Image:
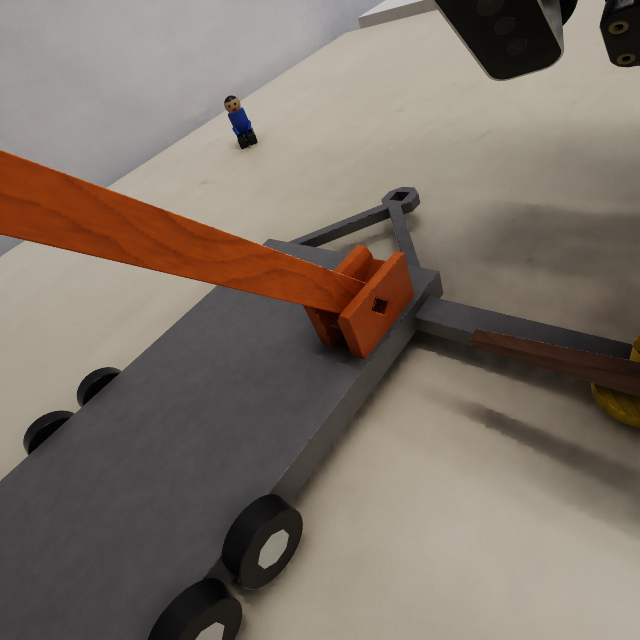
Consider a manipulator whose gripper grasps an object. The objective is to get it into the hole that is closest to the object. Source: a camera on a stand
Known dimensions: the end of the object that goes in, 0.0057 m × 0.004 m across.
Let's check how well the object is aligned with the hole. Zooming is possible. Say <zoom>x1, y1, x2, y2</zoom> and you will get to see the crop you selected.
<zoom>310, 210, 600, 500</zoom>
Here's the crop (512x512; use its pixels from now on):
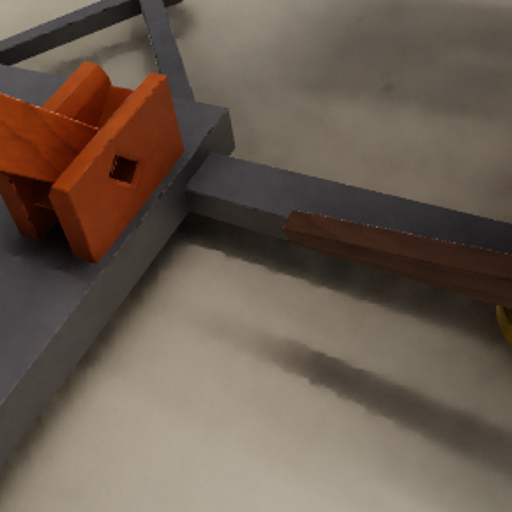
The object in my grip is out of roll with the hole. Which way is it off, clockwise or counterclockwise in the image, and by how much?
Clockwise, by 26°.
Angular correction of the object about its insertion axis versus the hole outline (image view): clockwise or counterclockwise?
counterclockwise
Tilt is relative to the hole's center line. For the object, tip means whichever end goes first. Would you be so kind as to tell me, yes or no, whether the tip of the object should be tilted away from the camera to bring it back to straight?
No
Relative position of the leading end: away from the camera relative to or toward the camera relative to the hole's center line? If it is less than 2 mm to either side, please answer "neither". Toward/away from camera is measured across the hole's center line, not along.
neither
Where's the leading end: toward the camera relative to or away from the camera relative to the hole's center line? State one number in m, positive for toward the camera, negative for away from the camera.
-0.0006
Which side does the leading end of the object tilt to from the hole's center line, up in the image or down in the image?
Down
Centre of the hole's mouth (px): (125, 169)
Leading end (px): (290, 226)
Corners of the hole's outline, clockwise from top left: (117, 153), (140, 161), (133, 185), (109, 179)
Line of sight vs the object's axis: 65°
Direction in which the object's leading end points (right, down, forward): [-0.67, -0.20, 0.71]
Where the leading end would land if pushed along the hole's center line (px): (124, 178)
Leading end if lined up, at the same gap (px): (292, 216)
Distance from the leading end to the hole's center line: 0.0017 m
